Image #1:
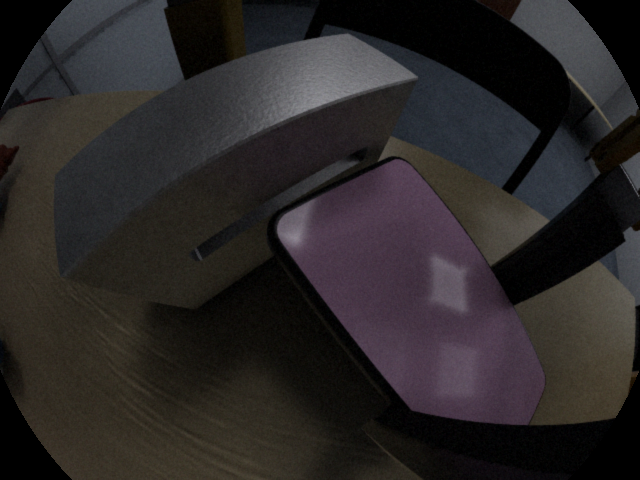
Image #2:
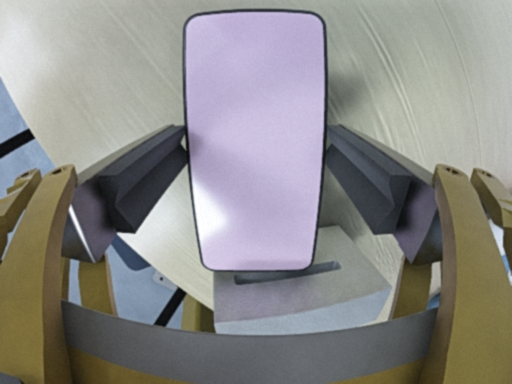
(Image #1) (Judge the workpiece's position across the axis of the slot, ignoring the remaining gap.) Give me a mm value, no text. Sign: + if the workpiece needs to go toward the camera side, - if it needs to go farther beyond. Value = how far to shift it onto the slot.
12.3

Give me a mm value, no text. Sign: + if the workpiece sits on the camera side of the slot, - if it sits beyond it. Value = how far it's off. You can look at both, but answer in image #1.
-12.3

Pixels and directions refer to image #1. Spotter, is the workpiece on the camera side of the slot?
No

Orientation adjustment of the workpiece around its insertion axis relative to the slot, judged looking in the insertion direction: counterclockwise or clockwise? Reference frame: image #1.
counterclockwise

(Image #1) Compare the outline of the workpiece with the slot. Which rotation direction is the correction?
Counterclockwise

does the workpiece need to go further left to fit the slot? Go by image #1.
yes
